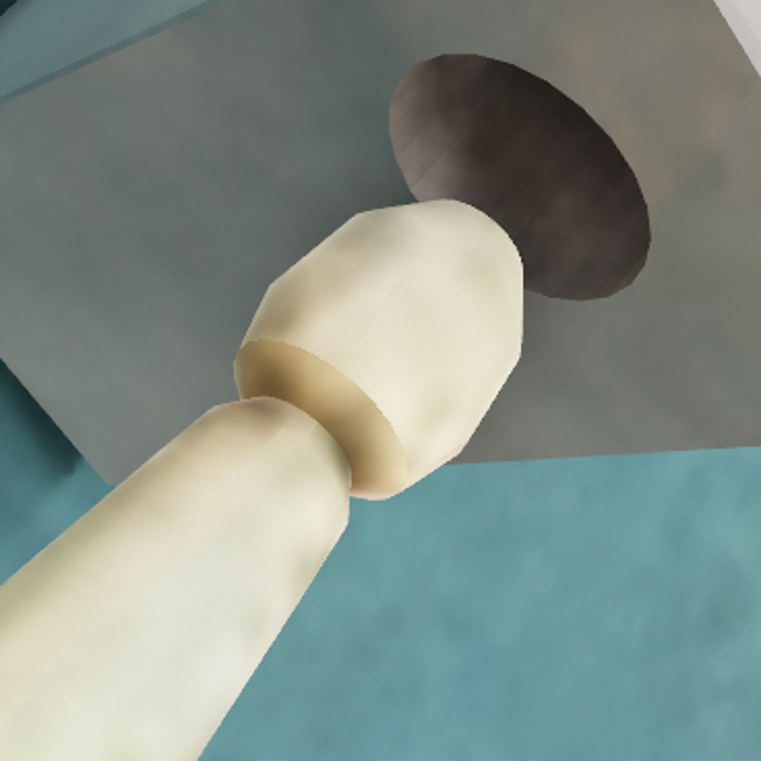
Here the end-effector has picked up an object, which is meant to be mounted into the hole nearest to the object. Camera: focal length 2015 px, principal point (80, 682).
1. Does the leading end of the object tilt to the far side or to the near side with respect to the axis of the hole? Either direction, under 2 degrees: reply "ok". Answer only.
ok
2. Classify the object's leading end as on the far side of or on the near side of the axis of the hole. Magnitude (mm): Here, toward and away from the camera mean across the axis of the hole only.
3.5 mm to the far side
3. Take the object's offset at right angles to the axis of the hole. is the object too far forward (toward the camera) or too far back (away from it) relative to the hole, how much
too far back, 3.5 mm
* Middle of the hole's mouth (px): (515, 182)
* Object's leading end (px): (487, 229)
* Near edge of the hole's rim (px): (581, 106)
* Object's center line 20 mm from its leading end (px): (274, 471)
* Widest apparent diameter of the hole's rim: 309 px
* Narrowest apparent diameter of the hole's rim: 186 px
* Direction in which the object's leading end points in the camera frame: [0.63, -0.72, 0.30]
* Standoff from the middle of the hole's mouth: 1.1 mm
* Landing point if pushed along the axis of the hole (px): (498, 216)
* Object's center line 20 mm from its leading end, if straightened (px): (273, 473)
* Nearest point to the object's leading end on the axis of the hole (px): (503, 195)
